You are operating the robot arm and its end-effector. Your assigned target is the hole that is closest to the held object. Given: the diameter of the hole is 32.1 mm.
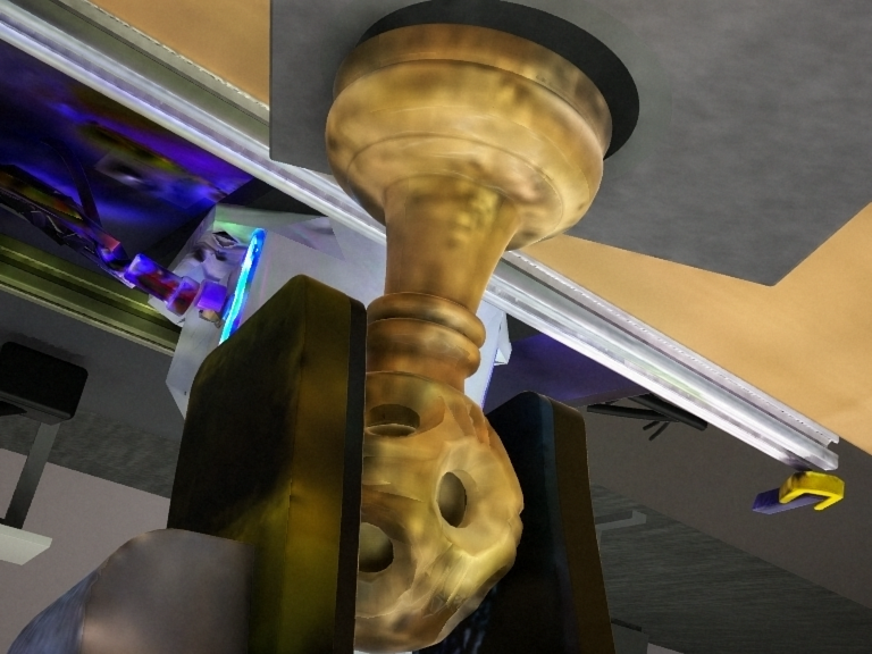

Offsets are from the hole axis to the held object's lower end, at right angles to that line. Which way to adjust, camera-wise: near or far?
Near.

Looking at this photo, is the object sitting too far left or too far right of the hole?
It's sitting too far left.

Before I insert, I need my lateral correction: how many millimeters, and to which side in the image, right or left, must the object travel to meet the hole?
1.9 mm, right

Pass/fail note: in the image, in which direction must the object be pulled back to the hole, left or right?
Right
